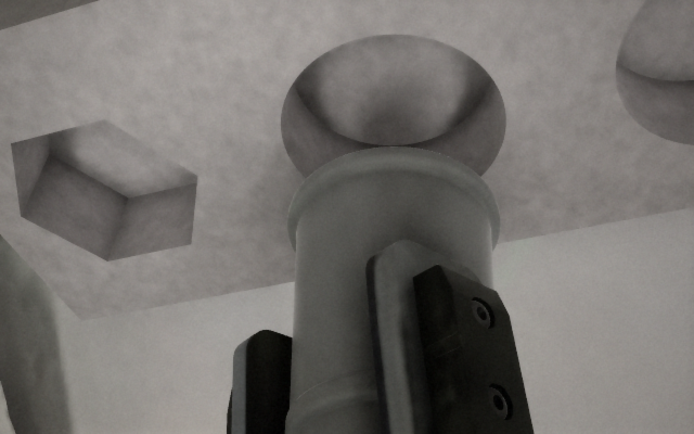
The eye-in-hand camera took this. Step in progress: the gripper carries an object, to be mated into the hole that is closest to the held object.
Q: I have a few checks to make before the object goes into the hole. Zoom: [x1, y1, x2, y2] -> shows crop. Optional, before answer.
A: [200, 0, 620, 420]
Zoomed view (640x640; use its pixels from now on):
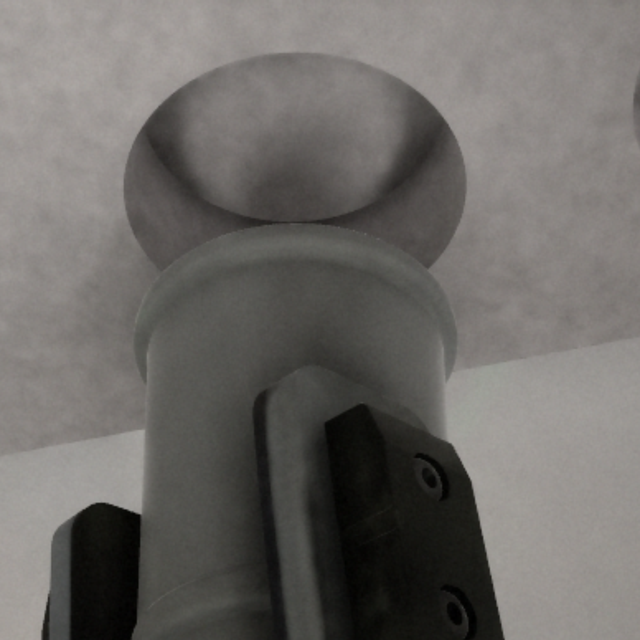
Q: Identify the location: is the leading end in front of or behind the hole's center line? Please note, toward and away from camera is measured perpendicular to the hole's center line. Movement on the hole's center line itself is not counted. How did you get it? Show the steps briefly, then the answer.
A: Leading end at (294, 337), hole at (293, 200)
Gap along the axis ≈ 18.0 mm
Pushed straight in, it lands at (293, 251)
Its miss has a component of 51.1 px away from the viewer
Scale that way ≈ 5.15 px/mm
Offset = 51.1 / 5.15 = 9.9 mm
Answer: behind
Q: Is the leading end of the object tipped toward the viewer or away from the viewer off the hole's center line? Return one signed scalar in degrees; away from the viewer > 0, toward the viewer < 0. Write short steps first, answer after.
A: Leading end at (294, 337)
10 mm back along its center line: (294, 391)
If it were straight, that would be at (295, 391)
The difference has a component of 0.5 px away from the viewer
At about 4.92 px/mm, that's 0.5 / 4.92 = 0.1 mm
Its tail end leans asin(0.1 / 10) = 1° that way, so its leading end points toward the viewer
Answer: -1
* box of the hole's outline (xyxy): [124, 52, 466, 320]
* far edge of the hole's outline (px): (294, 320)
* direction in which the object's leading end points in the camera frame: [0.04, -0.72, 0.69]
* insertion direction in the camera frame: [0.03, -0.72, 0.70]
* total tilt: 1°
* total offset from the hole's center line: 9.9 mm
